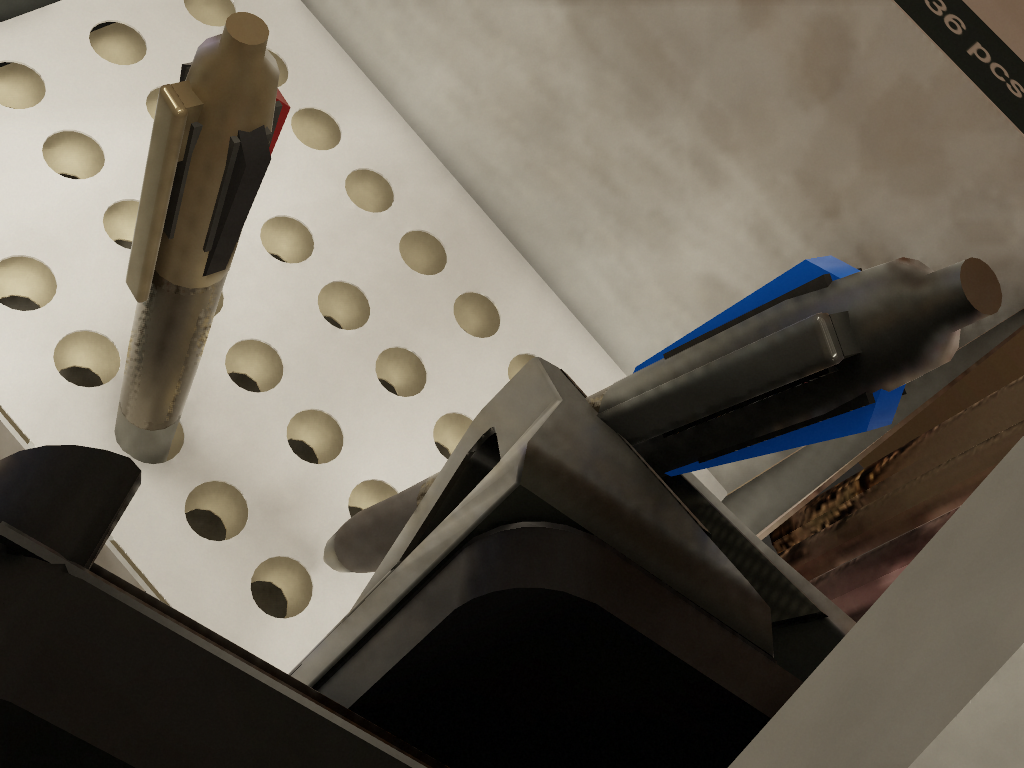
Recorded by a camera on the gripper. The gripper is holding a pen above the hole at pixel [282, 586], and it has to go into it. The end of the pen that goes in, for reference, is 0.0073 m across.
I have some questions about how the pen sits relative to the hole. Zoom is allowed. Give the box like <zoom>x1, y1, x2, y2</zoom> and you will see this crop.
<zoom>160, 490, 390, 720</zoom>
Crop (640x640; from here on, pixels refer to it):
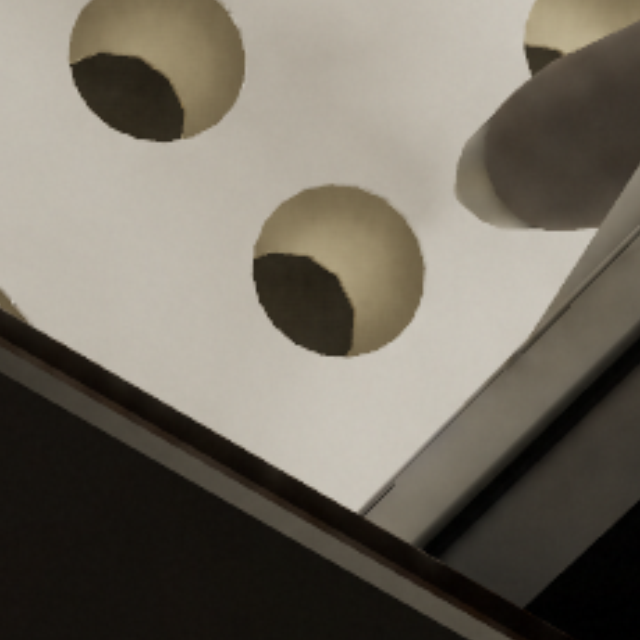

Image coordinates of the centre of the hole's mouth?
(340, 269)

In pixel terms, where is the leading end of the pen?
(471, 190)

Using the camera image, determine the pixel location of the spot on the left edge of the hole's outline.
(251, 258)

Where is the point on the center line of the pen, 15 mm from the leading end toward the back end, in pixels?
(557, 154)

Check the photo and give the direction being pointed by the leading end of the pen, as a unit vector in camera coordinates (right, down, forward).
[-0.49, 0.28, 0.83]

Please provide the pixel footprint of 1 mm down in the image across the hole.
14.6

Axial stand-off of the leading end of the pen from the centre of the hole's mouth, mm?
8.8 mm

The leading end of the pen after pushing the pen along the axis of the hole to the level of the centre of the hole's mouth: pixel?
(431, 226)

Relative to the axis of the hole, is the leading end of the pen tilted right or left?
Left

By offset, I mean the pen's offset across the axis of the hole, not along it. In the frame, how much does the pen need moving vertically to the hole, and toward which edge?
3.8 mm, toward the bottom edge

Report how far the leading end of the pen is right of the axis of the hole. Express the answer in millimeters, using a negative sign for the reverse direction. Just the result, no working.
6.0

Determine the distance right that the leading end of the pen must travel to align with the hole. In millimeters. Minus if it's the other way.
-6.0

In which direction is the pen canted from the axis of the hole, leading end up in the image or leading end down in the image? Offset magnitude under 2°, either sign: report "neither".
Up

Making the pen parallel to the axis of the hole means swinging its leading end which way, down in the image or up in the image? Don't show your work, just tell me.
Down
